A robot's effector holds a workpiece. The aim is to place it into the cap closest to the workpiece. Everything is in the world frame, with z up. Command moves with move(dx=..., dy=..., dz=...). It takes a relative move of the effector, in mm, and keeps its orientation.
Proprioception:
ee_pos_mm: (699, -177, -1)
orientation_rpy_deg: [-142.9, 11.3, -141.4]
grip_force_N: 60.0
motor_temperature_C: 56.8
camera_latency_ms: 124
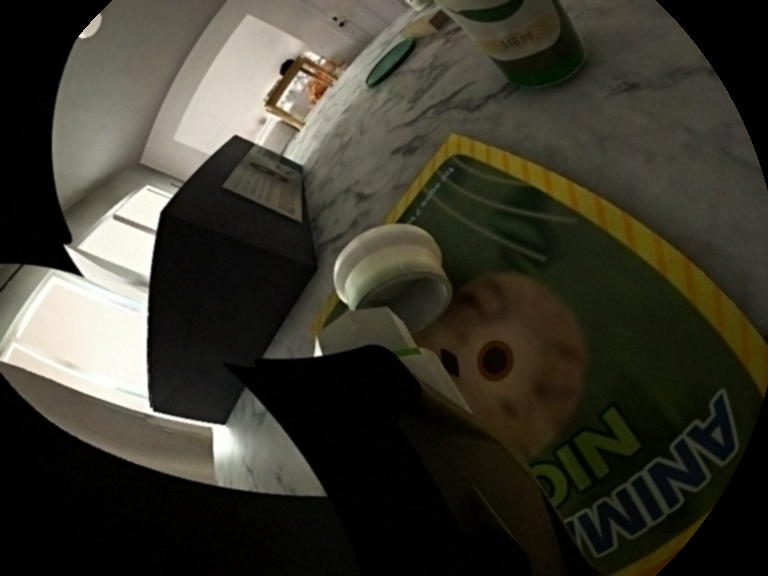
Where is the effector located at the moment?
(699, -177, -1)

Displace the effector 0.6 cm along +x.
move(dx=6, dy=0, dz=0)
